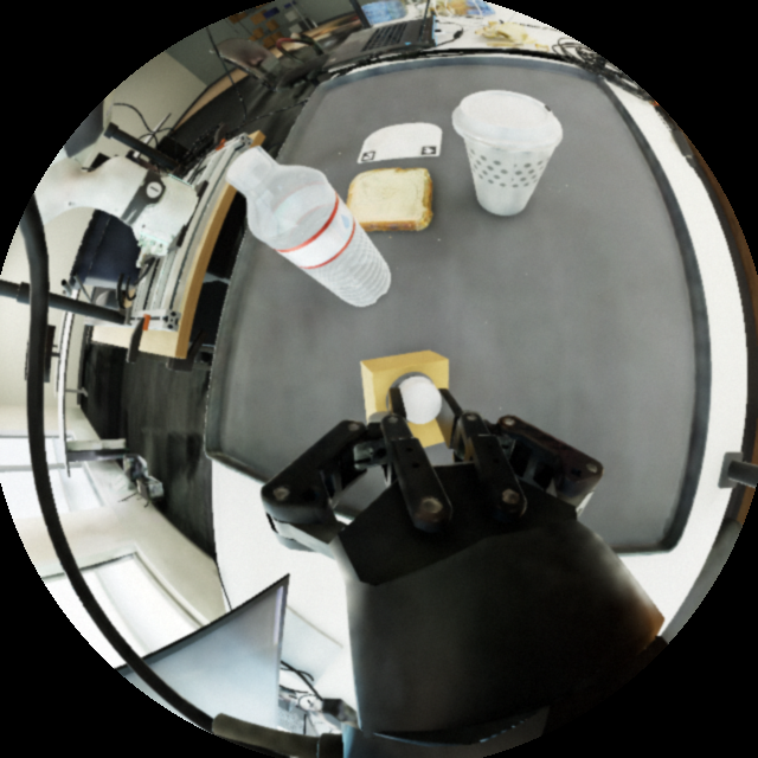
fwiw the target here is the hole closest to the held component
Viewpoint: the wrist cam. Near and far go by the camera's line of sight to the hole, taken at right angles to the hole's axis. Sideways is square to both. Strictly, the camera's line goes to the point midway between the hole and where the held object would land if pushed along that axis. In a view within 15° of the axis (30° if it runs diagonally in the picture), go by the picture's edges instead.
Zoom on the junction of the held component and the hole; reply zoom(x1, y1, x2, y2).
zoom(350, 320, 480, 450)
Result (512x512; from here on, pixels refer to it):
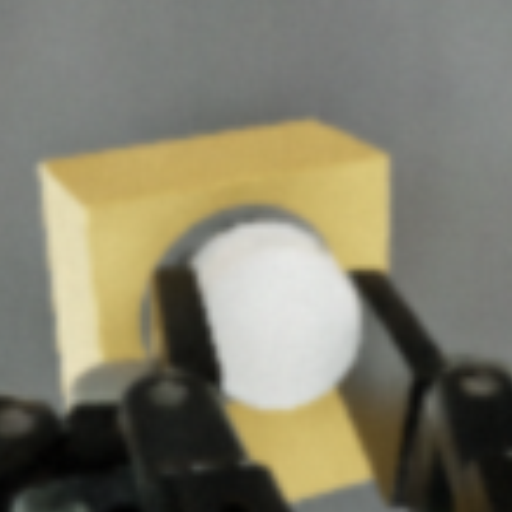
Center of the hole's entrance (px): (242, 307)
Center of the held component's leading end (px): (261, 303)
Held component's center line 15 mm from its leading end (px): (280, 329)
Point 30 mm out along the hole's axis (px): (322, 378)
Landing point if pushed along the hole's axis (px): (226, 273)

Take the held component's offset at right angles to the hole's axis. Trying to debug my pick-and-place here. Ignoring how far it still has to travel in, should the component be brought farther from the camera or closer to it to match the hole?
Farther

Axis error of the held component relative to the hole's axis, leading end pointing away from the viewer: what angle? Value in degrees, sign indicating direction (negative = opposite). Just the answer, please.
16

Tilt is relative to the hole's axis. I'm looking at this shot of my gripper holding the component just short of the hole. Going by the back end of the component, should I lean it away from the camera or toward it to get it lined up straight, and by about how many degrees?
Away from the camera, 16°
